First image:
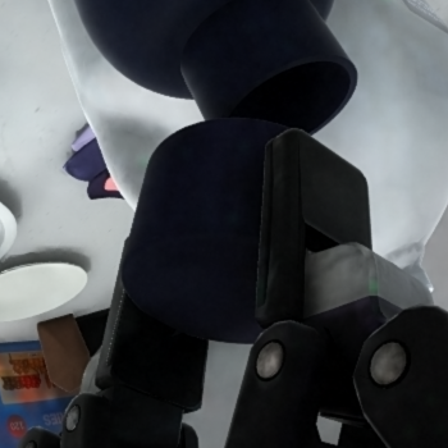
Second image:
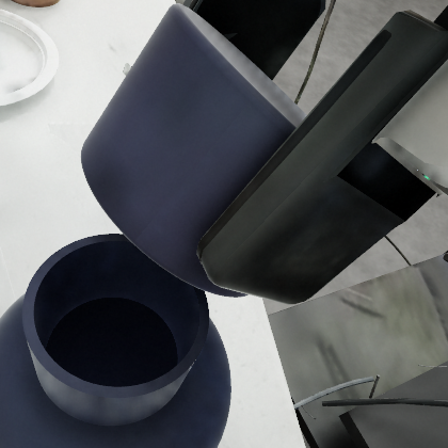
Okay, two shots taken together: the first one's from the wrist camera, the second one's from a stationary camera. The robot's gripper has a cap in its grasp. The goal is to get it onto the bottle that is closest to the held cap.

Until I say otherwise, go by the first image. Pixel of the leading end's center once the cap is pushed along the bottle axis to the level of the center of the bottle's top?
(220, 137)

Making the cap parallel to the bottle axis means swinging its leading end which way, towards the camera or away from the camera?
Towards

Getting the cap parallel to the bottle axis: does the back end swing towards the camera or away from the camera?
Away

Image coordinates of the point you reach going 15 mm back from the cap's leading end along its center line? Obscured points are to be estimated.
(237, 243)

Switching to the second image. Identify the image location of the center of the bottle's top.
(120, 306)

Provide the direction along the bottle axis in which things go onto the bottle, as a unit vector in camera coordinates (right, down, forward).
[-0.21, 0.52, 0.83]

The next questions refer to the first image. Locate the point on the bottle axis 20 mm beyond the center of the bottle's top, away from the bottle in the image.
(329, 181)

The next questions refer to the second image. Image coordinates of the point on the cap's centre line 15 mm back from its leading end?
(228, 154)

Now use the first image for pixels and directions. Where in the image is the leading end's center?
(244, 186)

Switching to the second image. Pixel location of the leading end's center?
(177, 213)

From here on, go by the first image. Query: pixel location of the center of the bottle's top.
(288, 110)

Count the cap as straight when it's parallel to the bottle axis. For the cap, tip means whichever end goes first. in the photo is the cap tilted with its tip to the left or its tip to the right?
right

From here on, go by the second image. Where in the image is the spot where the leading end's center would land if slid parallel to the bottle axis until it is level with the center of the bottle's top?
(166, 253)

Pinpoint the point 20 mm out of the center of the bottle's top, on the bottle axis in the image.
(128, 247)

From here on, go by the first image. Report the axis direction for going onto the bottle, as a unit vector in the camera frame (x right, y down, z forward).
[-0.38, -0.77, 0.51]
